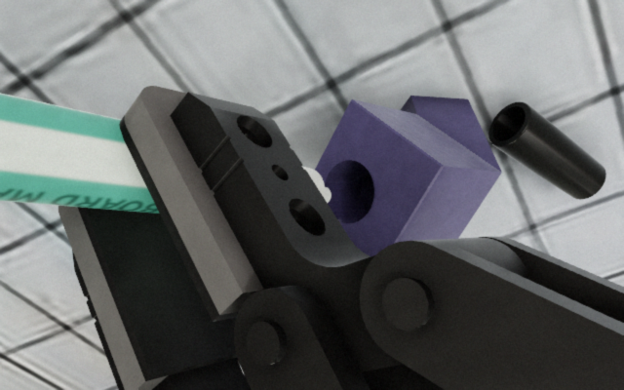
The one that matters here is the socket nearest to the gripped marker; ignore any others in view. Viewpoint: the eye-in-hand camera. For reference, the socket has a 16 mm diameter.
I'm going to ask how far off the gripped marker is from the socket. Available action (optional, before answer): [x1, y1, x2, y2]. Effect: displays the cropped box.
[310, 160, 450, 300]
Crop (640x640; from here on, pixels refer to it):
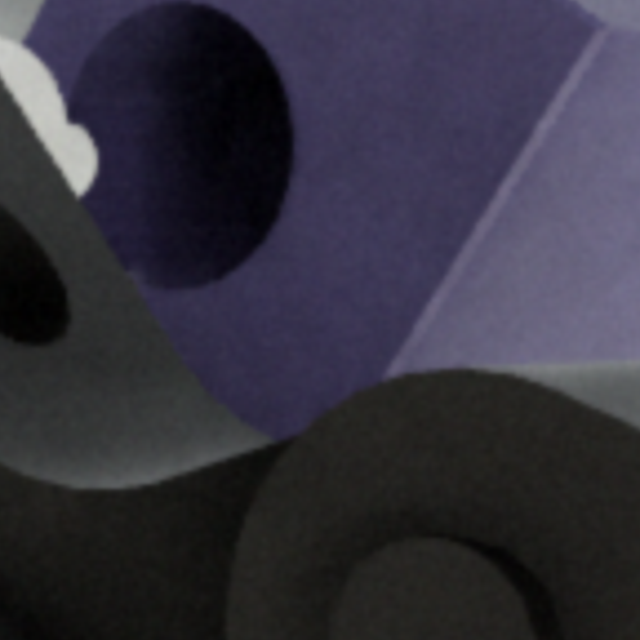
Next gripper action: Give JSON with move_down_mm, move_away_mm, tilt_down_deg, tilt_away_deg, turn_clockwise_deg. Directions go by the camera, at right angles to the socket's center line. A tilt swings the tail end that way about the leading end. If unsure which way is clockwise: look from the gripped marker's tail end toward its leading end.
{"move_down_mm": -1.2, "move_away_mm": 3.6, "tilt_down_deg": 4, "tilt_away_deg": 1, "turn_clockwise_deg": 0}
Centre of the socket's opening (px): x=173, y=145
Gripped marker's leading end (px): x=89, y=166
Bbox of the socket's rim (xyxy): [62, 2, 293, 290]
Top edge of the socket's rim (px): x=177, y=0
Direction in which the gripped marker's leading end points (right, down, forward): [0.63, 0.09, 0.77]
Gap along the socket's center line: 11.8 mm
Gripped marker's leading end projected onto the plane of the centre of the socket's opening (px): x=225, y=169
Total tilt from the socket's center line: 5°
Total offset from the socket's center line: 3.8 mm
